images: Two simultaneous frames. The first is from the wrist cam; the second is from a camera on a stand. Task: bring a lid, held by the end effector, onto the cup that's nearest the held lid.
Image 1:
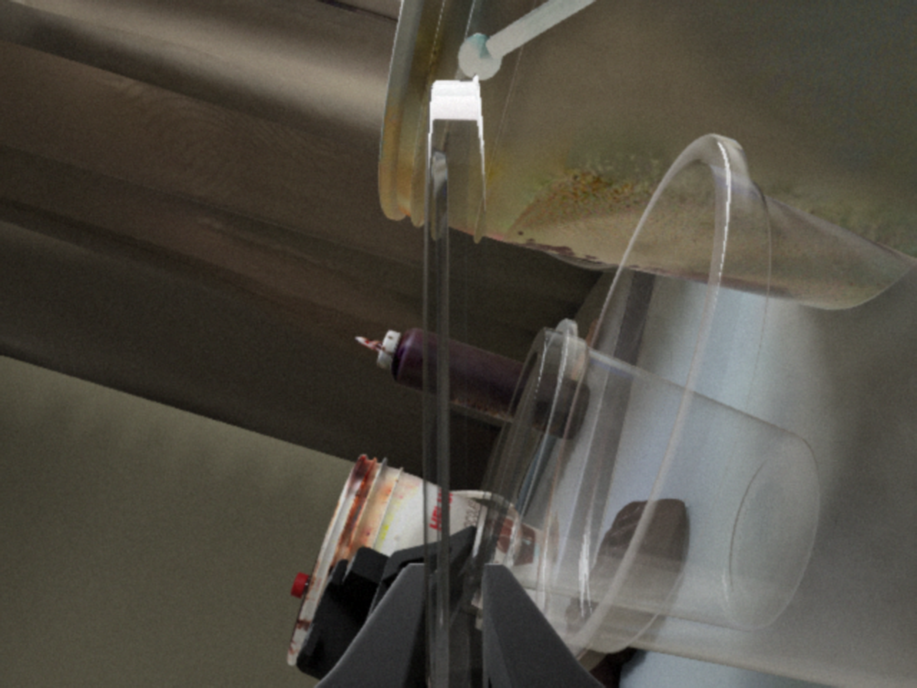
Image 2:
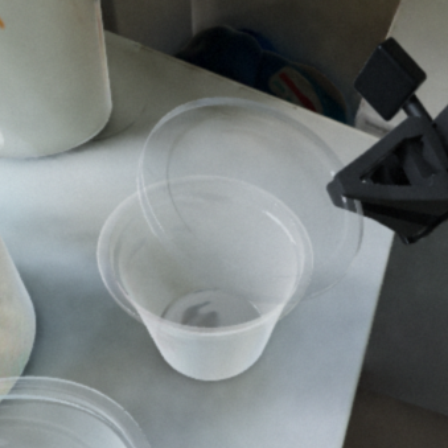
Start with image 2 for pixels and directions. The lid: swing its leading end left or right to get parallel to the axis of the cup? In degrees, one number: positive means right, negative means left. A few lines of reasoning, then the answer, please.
Leading end at [263, 198]
10 mm back along its center line: [269, 187]
If it were straight, that would be at [264, 184]
The difference has a component of 4.5 px right
At about 1.9 px/mm, that's 4.5 / 1.9 = 2.4 mm
Its rear end leans asin(2.4 / 10) = 14° that way, so its leading end points left
Final answer: 14
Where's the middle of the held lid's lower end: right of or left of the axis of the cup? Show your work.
Leading end at [263, 198], cup at [213, 245]
Gap along the axis ≈ 29.6 mm
Pushed straight on, it lands at [258, 233]
Its miss has a component of 44.6 px right
Scale that way ≈ 1.72 px/mm
Offset = 44.6 / 1.72 = 25.9 mm
Final answer: Right
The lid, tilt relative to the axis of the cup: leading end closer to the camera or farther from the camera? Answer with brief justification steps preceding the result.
Leading end at [263, 198]
10 mm back along its center line: [269, 187]
If it were straight, that would be at [264, 184]
The difference has a component of 2.2 px closer to the camera
At about 1.3 px/mm, that's 2.2 / 1.3 = 1.7 mm
Its rear end leans asin(1.7 / 10) = 10° that way, so its leading end points farther from the camera
Final answer: Farther
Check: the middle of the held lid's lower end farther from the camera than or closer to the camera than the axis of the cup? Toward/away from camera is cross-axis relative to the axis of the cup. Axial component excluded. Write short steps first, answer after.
Image 2: leading end at [263, 198], cup at [213, 245]
Image 1: leading end at [473, 418], cup at [613, 395]
Let g be the gap along the axis, d the offset away from image 2's camera, and s the offset to the right in image 2
s ≈ 25.9 mm
In image 2 it looks 27.0 mm out along the axis: 0.63 g + 0.77 d - 0.06 s = 27.0
In image 1 it looks 24.2 mm out along the axis: 0.98 g - 0.15 d - 0.12 s = 24.2
Solving: g = 29.8 mm, d = 12.7 mm
Final answer: Farther
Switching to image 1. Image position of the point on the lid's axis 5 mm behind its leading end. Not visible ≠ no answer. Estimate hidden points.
[447, 418]
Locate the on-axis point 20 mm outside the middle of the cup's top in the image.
[528, 369]
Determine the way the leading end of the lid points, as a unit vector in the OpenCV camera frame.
[1.00, 0.00, 0.01]
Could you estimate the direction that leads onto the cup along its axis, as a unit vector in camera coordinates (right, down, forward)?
[0.96, 0.29, -0.01]
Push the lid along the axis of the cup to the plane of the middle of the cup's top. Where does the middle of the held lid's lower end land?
[620, 462]
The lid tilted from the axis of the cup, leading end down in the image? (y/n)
No
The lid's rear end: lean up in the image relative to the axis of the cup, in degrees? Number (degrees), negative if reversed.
-17
